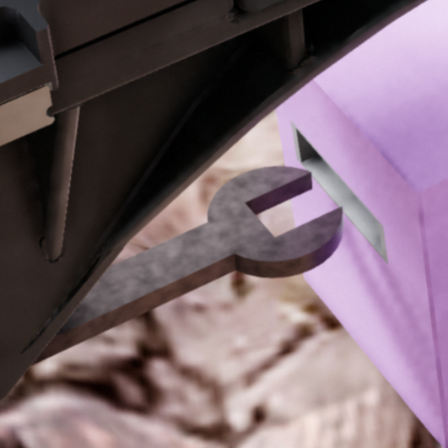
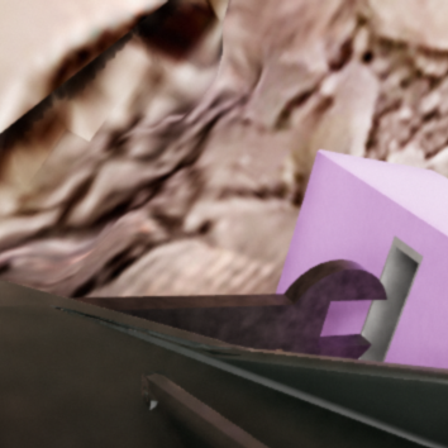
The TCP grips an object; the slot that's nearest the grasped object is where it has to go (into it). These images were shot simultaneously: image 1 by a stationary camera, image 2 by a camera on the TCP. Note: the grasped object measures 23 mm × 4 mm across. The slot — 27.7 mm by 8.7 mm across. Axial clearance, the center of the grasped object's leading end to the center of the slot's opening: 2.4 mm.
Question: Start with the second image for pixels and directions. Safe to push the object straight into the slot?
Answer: Not yet. Tilt the object's tail end 3 degrees toward the top of the picture and 3 degrees away from the viewer, pivoting on its leading end. Then guide it straight in.

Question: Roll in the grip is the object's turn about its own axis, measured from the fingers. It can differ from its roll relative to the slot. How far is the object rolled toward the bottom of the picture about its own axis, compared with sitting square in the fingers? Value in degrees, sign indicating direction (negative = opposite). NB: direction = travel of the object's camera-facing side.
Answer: 0

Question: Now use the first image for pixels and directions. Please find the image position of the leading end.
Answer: [327, 197]

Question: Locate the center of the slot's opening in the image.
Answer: [338, 191]

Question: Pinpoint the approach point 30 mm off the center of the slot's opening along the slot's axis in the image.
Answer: [186, 268]

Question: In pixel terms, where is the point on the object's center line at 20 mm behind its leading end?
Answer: [226, 244]

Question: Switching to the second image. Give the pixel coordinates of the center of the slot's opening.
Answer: [382, 316]

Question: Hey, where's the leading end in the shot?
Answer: [373, 317]

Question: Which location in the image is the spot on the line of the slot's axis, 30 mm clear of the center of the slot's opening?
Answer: [245, 313]

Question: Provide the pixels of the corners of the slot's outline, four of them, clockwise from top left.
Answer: [393, 244], [418, 263], [372, 387], [351, 363]

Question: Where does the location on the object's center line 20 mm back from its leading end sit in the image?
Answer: [287, 321]

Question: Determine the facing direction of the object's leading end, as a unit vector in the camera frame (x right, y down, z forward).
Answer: [0.83, 0.00, 0.56]

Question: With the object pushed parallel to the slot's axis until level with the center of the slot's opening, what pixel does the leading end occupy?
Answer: [383, 317]

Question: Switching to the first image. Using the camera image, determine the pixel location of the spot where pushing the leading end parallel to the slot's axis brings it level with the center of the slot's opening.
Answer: [339, 191]

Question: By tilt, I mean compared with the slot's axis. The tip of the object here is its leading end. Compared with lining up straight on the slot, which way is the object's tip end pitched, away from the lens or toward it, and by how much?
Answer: Away from the lens, 4°

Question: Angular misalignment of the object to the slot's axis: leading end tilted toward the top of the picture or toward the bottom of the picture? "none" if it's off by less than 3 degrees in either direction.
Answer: none

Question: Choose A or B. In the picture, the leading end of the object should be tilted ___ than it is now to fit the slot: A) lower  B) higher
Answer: B
